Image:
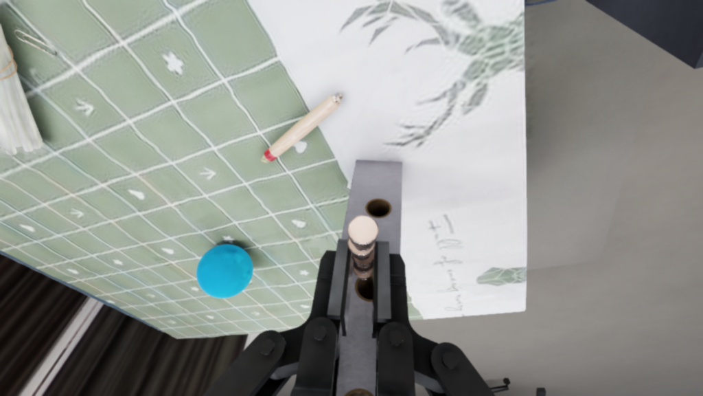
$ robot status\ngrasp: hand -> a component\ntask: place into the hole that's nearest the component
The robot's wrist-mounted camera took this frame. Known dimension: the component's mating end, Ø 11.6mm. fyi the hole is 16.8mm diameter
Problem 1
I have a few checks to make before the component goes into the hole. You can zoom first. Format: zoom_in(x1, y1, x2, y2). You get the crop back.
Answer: zoom_in(290, 190, 420, 320)
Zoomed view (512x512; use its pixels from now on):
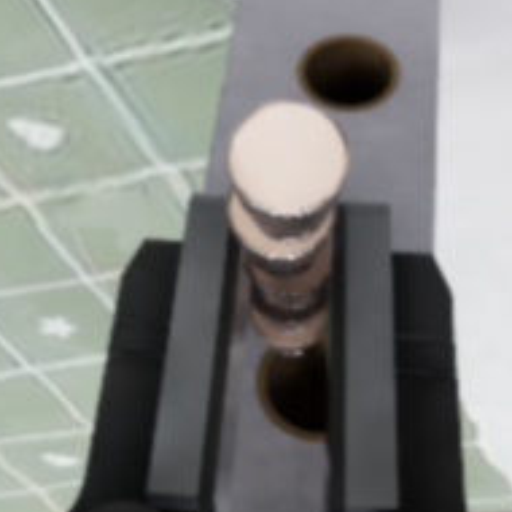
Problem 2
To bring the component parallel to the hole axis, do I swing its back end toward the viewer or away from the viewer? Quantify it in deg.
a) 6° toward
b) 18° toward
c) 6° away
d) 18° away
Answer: d
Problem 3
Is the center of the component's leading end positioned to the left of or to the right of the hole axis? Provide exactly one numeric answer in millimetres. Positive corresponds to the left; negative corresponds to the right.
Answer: 4.3
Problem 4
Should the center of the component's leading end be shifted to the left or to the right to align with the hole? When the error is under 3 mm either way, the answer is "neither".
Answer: right
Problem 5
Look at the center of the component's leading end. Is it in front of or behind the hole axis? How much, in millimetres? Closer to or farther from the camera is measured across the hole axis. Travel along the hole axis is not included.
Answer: 4.0 mm behind
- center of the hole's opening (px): (319, 381)
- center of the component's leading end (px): (290, 329)
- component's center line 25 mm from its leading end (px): (289, 291)
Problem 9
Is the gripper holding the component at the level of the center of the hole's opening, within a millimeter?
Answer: no
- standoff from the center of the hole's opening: 8.6 mm
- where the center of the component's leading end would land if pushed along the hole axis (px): (291, 357)
